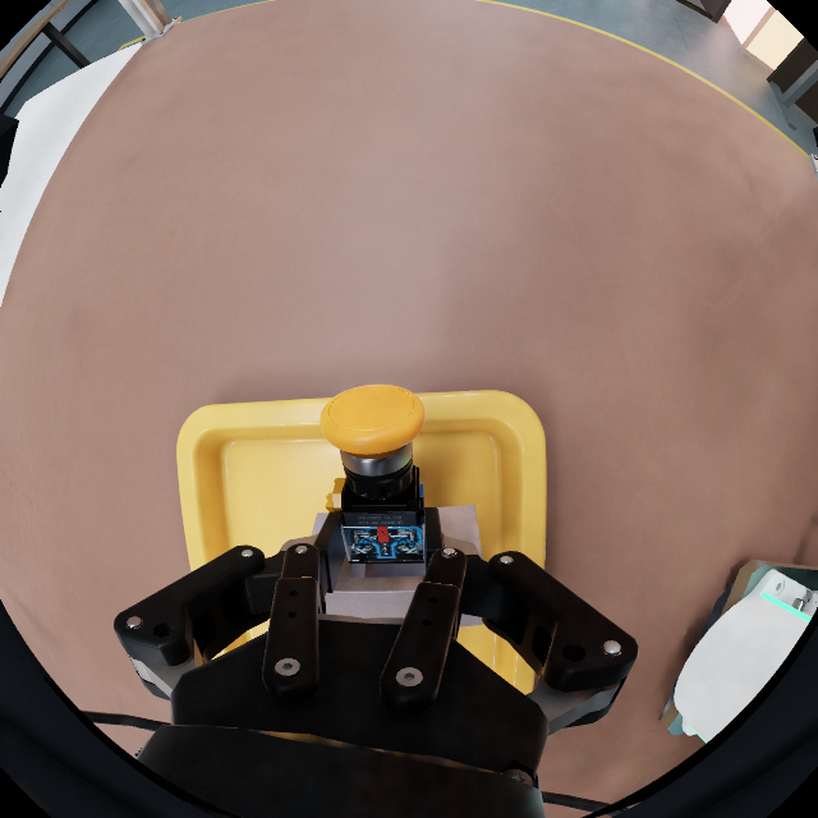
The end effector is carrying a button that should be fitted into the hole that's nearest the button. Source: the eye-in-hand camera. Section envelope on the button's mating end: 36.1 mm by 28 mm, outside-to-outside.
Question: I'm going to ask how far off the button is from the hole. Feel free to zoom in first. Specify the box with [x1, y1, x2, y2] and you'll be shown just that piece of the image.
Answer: [220, 350, 530, 660]
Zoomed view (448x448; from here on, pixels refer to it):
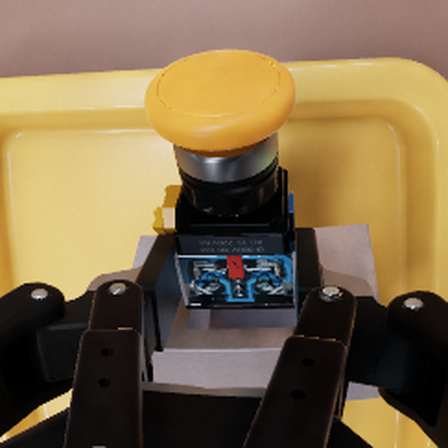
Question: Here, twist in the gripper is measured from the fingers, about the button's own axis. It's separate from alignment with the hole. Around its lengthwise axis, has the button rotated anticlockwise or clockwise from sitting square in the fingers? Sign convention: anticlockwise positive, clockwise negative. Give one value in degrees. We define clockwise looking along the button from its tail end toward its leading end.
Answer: 1
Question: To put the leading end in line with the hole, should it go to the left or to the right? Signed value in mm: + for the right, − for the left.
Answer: -1.0
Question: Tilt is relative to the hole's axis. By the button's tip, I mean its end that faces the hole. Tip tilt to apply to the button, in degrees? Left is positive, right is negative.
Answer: -4°
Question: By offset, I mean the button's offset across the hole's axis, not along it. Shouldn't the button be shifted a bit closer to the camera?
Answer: No
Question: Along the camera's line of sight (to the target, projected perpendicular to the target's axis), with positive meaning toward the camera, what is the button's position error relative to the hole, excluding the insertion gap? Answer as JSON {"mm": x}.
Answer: {"mm": 4.5}
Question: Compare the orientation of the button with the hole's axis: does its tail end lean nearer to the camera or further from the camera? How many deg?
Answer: 0°
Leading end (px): [243, 276]
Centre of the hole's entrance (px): [244, 293]
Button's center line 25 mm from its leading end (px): [236, 226]
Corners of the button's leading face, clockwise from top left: [195, 246], [295, 244], [297, 308], [186, 309]
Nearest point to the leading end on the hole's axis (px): [237, 267]
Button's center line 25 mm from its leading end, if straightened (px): [230, 227]
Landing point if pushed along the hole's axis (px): [250, 302]
